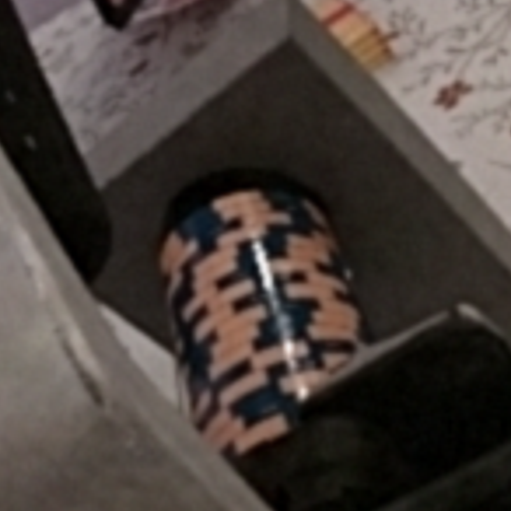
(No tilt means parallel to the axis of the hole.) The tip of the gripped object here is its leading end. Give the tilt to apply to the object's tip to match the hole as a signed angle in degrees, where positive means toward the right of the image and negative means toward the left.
+14°
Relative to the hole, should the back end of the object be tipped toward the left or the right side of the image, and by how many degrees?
Toward the left side, 14 degrees
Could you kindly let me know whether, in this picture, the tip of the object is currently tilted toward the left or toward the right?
The tip is tilted toward the left.
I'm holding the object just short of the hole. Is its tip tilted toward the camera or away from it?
Toward the camera.
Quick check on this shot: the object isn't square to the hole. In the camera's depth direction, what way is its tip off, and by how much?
Toward the camera, 6°
